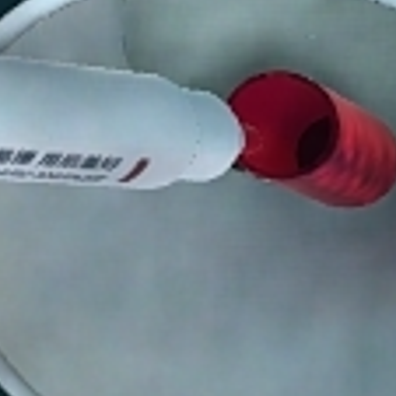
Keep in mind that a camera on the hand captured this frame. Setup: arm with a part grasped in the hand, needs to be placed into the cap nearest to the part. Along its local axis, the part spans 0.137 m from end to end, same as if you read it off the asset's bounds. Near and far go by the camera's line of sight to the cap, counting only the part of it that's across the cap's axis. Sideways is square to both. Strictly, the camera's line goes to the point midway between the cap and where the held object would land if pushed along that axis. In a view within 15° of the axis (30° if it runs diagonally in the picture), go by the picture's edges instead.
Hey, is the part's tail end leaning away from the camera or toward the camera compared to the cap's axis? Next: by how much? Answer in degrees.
away, 8°
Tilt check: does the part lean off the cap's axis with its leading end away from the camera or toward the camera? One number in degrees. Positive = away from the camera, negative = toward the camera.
-8
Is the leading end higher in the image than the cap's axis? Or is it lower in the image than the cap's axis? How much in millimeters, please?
lower, 3.5 mm
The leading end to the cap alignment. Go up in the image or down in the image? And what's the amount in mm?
up, 3.5 mm
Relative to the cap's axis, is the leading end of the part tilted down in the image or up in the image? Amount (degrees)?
up, 11°
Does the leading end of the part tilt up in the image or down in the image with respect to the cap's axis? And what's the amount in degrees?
up, 11°
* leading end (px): (252,140)
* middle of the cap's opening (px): (277,124)
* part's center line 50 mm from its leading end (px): (12,118)
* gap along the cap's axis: 7.3 mm
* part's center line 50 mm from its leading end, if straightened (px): (97,69)
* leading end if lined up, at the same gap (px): (260,115)
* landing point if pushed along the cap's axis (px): (270,148)
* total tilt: 14°
